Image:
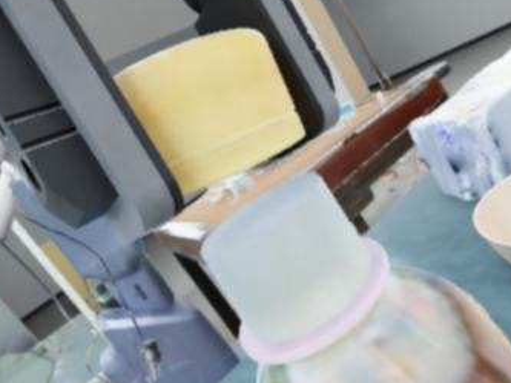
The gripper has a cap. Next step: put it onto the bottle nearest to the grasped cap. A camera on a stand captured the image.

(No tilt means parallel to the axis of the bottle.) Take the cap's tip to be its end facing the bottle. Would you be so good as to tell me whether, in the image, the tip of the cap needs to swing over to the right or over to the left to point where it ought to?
It needs to swing 8° over to the right.

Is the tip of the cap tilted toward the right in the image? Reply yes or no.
no

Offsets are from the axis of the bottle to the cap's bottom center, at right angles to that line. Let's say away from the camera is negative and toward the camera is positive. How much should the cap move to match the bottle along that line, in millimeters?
+3 mm

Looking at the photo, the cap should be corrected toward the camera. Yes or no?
Yes
